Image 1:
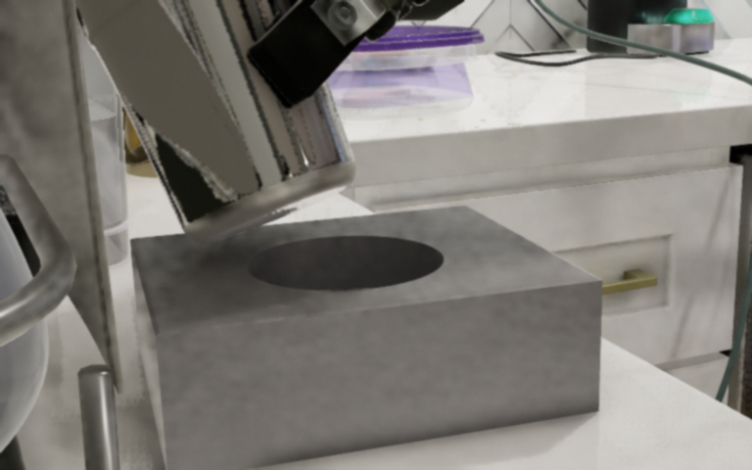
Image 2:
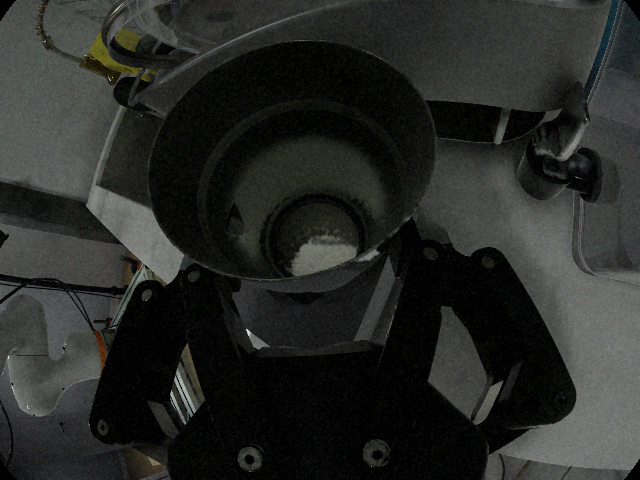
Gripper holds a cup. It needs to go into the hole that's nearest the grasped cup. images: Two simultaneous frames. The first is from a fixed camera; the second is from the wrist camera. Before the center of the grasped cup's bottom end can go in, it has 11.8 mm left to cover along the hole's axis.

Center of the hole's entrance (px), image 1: x=345, y=260
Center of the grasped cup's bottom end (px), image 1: x=277, y=214
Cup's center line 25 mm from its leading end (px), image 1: x=247, y=140
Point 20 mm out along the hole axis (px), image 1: x=342, y=196
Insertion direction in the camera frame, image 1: [0.03, 0.97, 0.25]
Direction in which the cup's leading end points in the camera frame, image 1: [0.37, 0.93, -0.01]
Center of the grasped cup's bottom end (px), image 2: x=317, y=241
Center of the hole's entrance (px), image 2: x=294, y=258
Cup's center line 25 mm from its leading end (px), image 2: x=312, y=226
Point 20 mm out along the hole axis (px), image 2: x=274, y=255
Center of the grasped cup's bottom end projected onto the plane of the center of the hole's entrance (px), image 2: x=327, y=243
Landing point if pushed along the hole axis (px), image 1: x=279, y=251
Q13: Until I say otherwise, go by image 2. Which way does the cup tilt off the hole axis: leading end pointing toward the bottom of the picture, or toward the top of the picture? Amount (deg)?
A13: 12° down
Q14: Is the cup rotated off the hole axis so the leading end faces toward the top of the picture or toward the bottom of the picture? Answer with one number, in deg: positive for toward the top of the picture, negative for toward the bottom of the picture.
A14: -12
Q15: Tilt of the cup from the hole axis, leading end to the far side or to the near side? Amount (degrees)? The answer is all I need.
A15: 22° to the far side
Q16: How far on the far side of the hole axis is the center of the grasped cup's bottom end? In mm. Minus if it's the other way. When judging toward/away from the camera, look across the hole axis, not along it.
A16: -21.2
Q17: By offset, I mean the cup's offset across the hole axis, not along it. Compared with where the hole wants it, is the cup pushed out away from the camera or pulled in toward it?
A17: Pulled in
